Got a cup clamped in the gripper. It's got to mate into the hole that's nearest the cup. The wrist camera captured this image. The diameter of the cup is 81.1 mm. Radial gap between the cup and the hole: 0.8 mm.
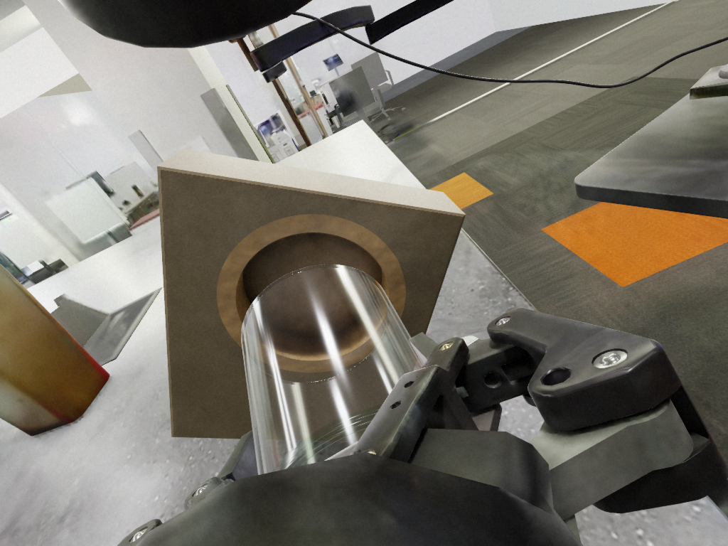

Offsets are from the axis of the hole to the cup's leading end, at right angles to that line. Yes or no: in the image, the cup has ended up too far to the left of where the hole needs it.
No
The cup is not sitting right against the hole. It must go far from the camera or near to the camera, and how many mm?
Near to the camera, by 11 mm.
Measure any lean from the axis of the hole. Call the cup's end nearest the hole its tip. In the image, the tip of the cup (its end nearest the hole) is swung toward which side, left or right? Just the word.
left
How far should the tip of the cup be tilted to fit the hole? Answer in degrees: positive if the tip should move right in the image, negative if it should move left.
+11°
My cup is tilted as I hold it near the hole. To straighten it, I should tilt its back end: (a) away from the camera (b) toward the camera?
b
